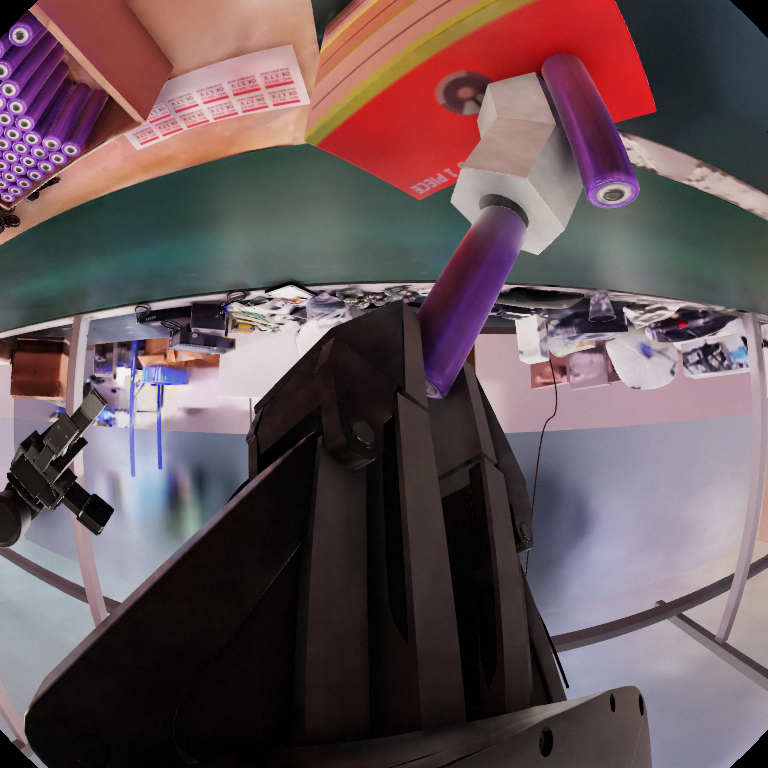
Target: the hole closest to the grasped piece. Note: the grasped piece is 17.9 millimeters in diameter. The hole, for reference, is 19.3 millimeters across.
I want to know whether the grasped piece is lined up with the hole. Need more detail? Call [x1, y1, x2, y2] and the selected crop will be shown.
[340, 180, 620, 460]
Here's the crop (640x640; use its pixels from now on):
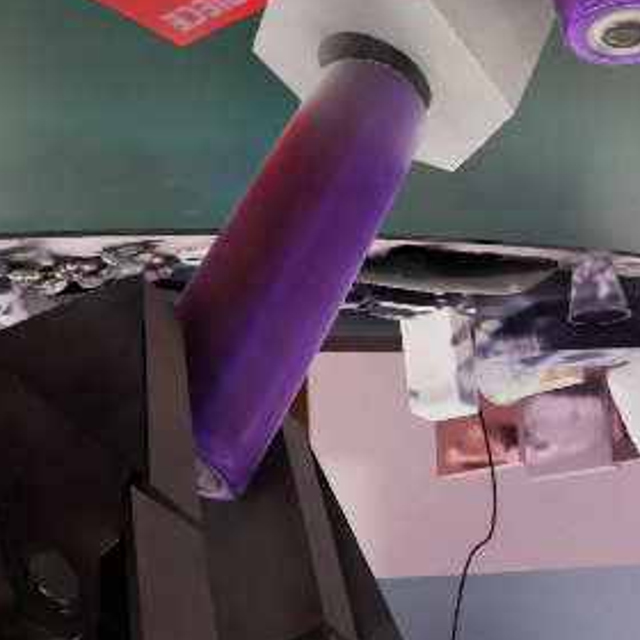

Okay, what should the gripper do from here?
Tilt the grasped piece's back end 12 deg away from the camera, pivoting on its leading end. Move the grasped piece 2 mm left and 2 mm away from the camera. Then push it straight in.
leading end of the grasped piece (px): (372, 102)
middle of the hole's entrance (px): (373, 77)
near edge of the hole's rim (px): (391, 44)
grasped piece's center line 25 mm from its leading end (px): (310, 215)
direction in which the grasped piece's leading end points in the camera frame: [0.50, -0.83, 0.24]
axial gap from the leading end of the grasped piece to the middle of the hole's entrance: 6 mm
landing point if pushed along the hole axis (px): (387, 77)
